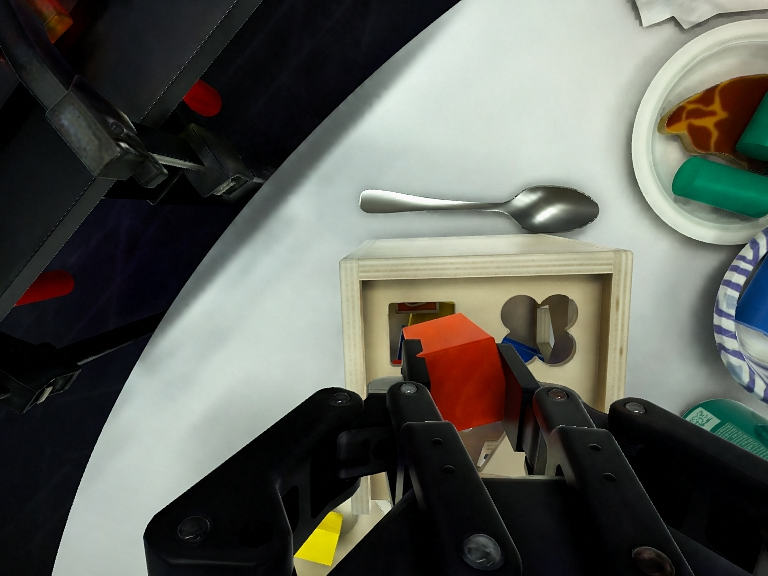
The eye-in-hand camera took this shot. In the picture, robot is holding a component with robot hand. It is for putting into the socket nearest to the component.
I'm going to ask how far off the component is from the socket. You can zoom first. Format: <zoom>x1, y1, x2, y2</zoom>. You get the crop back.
<zoom>350, 270, 550, 470</zoom>
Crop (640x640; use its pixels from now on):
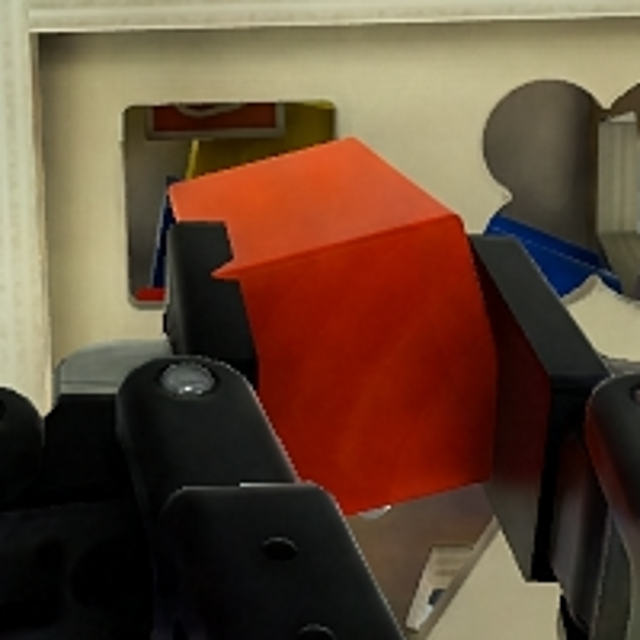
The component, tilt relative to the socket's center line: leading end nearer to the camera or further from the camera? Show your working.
If it were straight, the component would be seen about 18° from end-on
It's seen about 14° from end-on
Its tail end leans 18 - 14 = 4° nearer to the camera, so its leading end points further from the camera
So: Further
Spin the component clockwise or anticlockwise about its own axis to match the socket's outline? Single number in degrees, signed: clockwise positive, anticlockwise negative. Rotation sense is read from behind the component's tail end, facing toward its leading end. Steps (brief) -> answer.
Across its leading end, its midline runs from (192, 279) to (381, 227)
Matched to the socket, that would run from (188, 256) to (384, 250)
So it's rolled about 14° anticlockwise
So: 14
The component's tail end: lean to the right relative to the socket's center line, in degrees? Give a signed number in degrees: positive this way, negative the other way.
4
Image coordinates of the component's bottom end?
(286, 253)
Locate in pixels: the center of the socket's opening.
(230, 207)
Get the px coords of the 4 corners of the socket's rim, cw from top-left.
(121, 104), (337, 100), (338, 307), (128, 310)
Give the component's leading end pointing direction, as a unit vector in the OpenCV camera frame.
[0.00, -0.08, 1.00]
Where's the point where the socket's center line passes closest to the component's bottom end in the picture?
(235, 253)
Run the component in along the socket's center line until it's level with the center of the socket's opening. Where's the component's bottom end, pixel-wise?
(276, 206)
